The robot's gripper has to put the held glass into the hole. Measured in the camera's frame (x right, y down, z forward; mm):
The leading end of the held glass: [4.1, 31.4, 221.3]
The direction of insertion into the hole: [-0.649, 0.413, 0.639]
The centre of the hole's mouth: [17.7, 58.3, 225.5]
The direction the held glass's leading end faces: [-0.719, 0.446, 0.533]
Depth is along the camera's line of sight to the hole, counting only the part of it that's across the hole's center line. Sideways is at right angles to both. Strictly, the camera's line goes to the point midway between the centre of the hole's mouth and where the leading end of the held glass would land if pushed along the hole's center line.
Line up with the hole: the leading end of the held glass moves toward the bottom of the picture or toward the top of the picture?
Down

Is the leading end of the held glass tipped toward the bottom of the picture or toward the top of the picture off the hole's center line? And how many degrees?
Down, 1°

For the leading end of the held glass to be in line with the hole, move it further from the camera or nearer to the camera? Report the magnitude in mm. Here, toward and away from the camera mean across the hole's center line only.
Further, 9 mm

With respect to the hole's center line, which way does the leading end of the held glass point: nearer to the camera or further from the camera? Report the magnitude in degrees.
Nearer, 7°
